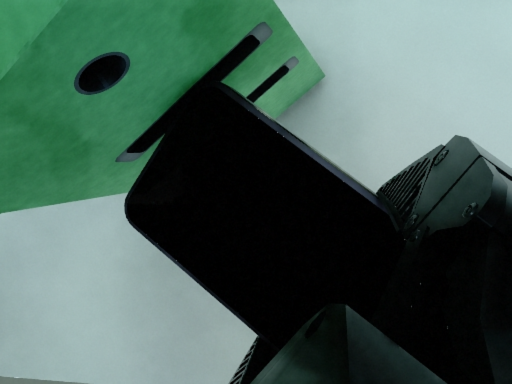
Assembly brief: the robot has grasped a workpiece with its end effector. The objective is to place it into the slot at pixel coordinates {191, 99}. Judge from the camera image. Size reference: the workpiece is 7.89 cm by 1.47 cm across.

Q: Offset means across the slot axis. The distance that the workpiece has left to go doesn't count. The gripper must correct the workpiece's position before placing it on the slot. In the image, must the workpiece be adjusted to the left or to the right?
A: To the right
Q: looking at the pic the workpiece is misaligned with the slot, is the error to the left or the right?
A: to the left
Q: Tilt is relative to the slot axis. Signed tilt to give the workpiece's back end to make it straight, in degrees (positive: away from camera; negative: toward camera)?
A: +5°
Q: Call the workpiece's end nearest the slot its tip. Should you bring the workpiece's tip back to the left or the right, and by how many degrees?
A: The right, 15°
